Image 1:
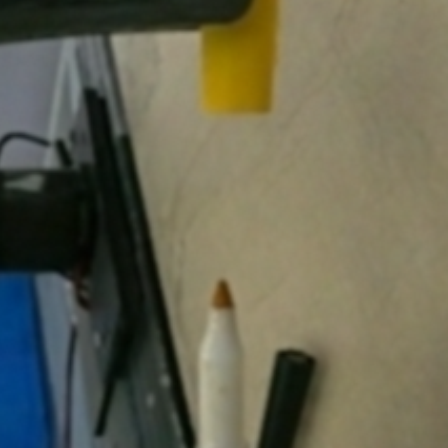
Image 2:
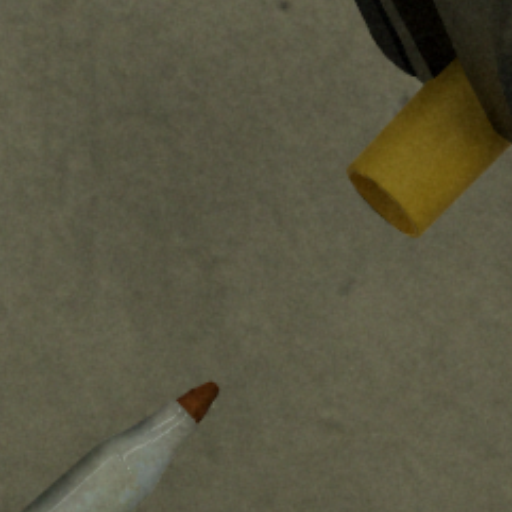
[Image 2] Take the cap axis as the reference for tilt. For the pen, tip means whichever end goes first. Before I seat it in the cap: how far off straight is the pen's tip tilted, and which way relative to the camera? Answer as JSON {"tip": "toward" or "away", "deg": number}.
{"tip": "toward", "deg": 3}

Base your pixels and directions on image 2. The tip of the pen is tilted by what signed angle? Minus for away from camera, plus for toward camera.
+3°

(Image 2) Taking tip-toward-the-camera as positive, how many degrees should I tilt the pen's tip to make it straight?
-3 degrees

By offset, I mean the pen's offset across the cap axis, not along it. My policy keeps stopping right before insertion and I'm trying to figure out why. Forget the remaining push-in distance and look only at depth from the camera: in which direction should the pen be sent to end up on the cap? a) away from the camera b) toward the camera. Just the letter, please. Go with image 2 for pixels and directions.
a

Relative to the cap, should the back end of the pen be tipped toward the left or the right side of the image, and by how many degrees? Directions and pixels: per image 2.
Toward the right side, 4 degrees

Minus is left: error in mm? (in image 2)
0.6 mm

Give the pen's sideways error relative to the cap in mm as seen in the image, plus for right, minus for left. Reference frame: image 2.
+0.6 mm
